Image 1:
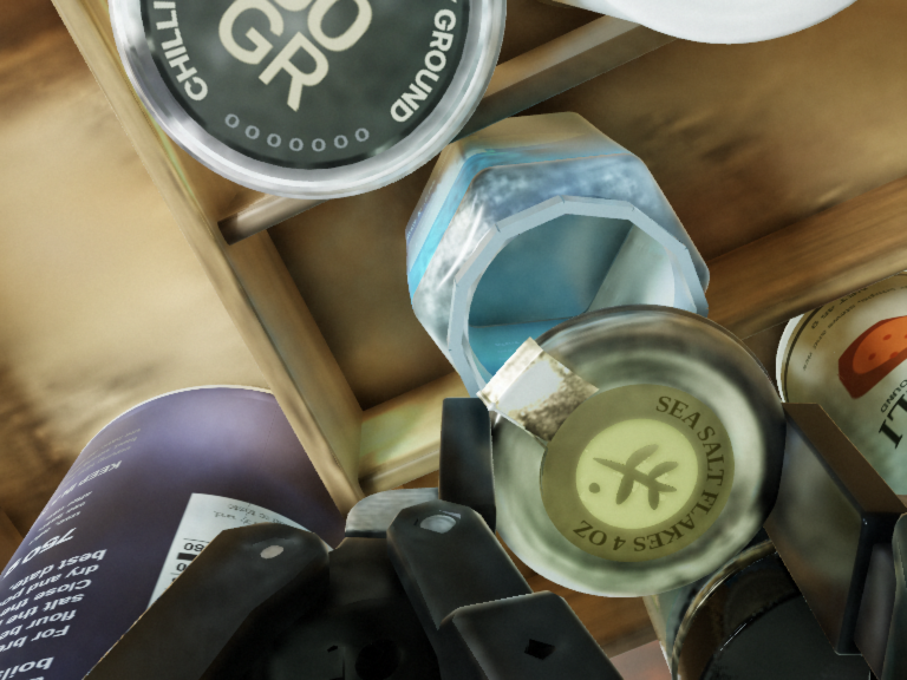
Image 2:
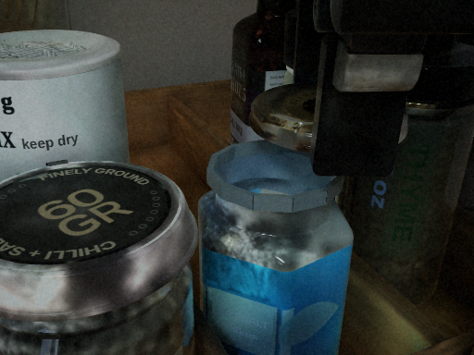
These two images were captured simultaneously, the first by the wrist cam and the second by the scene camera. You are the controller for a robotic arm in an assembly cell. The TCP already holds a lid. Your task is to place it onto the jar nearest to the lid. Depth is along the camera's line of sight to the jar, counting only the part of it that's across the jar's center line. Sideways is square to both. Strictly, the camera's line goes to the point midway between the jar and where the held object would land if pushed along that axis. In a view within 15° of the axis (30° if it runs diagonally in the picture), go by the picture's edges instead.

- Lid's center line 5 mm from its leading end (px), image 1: (634, 463)

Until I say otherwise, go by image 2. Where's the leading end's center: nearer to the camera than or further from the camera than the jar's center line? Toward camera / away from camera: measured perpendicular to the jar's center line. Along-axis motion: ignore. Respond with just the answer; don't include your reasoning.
Further

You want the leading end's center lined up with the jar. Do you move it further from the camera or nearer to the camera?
Nearer
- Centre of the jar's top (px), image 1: (578, 329)
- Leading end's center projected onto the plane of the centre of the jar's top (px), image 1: (613, 419)
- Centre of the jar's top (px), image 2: (275, 165)
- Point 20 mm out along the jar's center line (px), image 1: (601, 375)
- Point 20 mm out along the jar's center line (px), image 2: (278, 104)
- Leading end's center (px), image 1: (628, 449)
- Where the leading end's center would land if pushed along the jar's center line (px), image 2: (323, 156)

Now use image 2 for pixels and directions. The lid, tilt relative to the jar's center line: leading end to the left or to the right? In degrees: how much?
0°

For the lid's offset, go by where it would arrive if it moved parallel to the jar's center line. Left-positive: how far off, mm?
-15.0 mm
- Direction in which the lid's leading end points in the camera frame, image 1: [-0.04, -0.34, 0.94]

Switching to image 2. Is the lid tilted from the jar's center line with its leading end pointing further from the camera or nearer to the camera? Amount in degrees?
1° further
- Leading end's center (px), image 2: (326, 123)

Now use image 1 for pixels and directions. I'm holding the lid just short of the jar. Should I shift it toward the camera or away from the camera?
I should shift it toward the camera.
